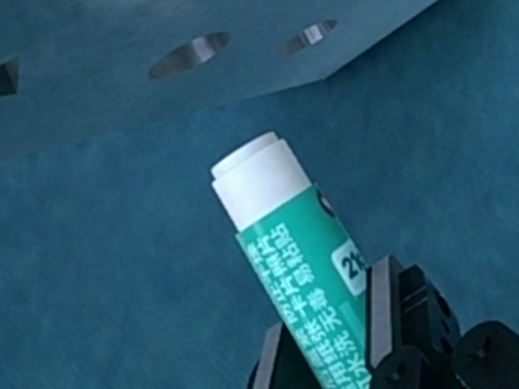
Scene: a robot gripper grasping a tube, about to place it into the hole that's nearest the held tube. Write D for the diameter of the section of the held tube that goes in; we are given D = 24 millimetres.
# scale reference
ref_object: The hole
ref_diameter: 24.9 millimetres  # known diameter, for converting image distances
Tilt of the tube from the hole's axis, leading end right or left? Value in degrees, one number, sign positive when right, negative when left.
-3
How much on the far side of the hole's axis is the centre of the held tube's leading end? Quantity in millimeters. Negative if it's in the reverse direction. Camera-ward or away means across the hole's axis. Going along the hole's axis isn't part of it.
-2.0
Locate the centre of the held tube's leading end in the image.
(242, 151)
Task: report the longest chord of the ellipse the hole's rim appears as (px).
93 px
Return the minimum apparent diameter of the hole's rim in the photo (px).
25 px
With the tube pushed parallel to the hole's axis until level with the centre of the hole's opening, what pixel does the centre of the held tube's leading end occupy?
(192, 52)
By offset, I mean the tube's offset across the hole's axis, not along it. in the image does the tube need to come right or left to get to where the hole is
left
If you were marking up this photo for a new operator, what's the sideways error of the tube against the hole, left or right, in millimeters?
Right, 0.8 mm
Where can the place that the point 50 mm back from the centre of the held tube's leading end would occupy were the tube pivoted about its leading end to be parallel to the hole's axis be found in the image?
(336, 334)
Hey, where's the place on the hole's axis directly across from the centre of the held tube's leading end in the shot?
(240, 153)
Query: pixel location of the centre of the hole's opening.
(190, 55)
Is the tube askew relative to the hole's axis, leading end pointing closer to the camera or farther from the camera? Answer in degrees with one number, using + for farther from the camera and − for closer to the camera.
-1
